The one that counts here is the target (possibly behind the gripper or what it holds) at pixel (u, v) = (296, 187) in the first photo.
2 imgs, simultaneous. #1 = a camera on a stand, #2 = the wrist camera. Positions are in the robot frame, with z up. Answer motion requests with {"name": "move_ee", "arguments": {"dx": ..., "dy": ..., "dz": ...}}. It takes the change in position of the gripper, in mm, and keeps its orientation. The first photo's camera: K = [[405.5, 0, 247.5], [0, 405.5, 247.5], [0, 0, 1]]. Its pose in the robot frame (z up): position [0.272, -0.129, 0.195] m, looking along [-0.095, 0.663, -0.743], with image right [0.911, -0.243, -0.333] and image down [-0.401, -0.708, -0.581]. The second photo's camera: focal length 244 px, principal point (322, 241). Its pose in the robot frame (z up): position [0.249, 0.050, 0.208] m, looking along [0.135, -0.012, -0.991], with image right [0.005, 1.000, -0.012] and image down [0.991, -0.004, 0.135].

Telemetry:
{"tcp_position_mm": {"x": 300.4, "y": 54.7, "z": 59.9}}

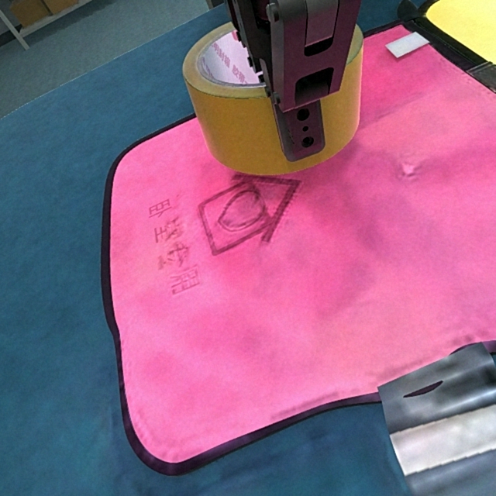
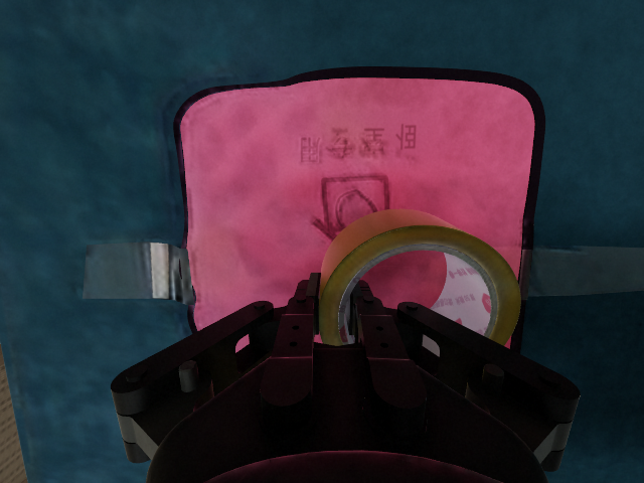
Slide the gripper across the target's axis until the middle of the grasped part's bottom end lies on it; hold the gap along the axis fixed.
{"name": "move_ee", "arguments": {"dx": -4.4, "dy": -24.0, "dz": 0.0}}

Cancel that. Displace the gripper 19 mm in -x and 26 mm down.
{"name": "move_ee", "arguments": {"dx": -19.0, "dy": 0.0, "dz": -26.0}}
